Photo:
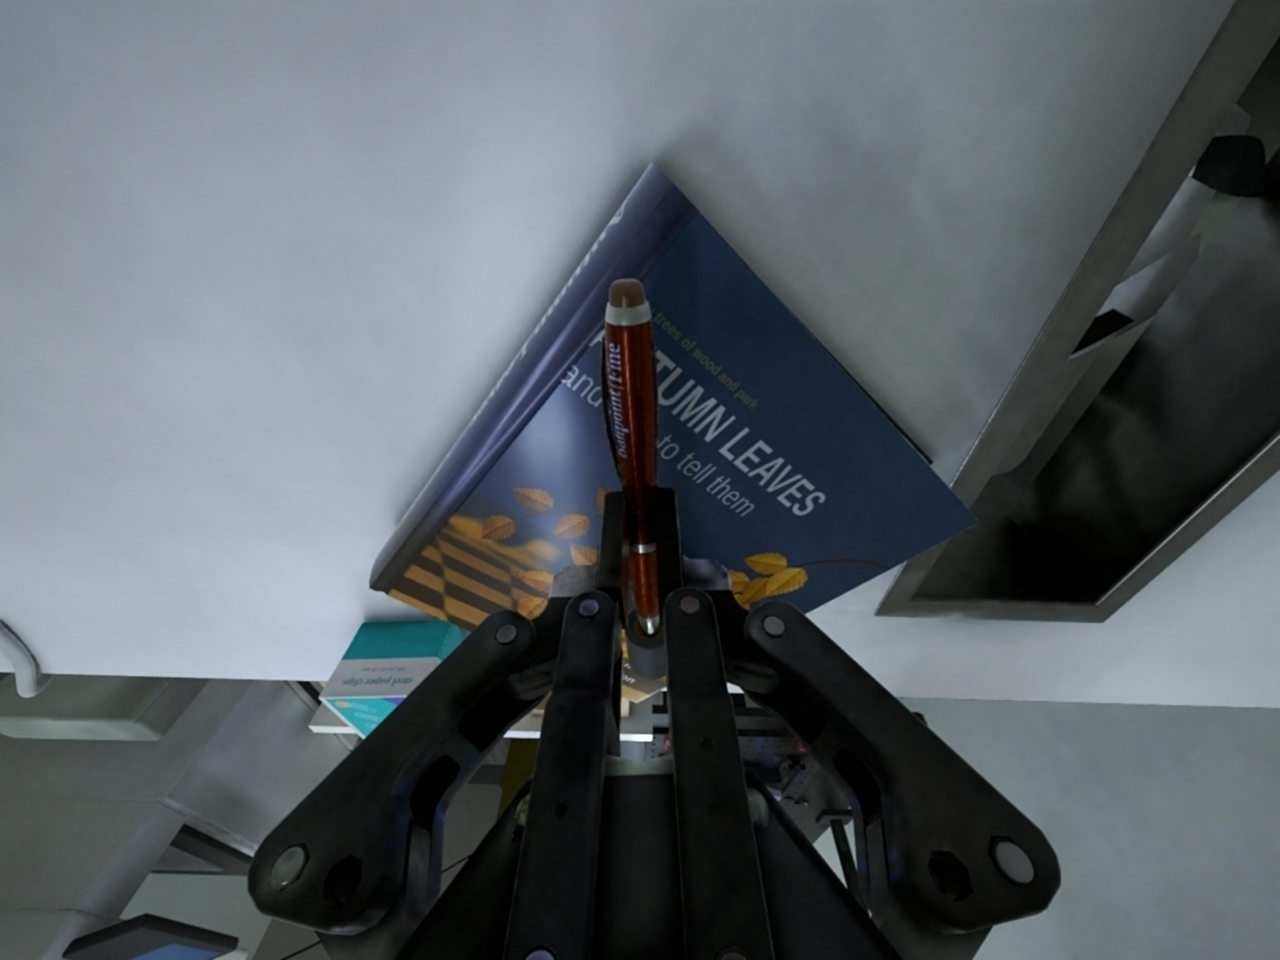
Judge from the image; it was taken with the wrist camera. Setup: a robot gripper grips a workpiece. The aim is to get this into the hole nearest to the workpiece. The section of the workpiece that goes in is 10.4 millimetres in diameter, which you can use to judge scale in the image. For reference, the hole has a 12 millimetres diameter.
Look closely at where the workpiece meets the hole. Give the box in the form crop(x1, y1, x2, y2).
crop(600, 570, 700, 670)
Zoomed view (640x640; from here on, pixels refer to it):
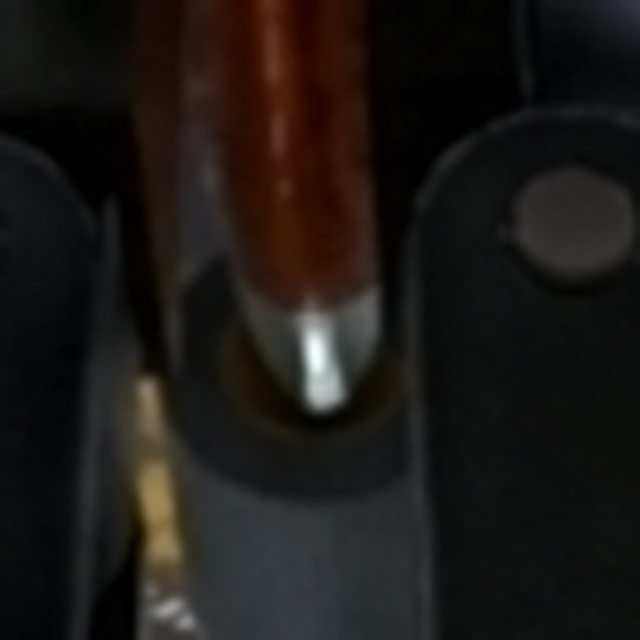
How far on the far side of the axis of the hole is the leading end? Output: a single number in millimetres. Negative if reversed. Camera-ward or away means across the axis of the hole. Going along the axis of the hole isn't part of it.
-4.1
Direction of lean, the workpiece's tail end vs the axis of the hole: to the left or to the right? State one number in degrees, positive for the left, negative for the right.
0.0
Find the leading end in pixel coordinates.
[320, 384]
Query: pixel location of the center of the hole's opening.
[316, 355]
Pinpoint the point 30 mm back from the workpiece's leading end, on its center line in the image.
[297, 87]
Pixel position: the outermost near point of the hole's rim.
[322, 435]
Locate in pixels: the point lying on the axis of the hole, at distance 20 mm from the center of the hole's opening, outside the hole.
[302, 166]
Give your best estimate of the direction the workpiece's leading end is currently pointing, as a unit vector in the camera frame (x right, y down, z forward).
[0.06, 0.79, 0.61]
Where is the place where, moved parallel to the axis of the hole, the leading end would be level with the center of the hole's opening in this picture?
[322, 410]
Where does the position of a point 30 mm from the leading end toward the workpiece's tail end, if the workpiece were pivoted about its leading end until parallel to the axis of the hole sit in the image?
[297, 85]
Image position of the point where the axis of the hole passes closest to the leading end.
[314, 329]
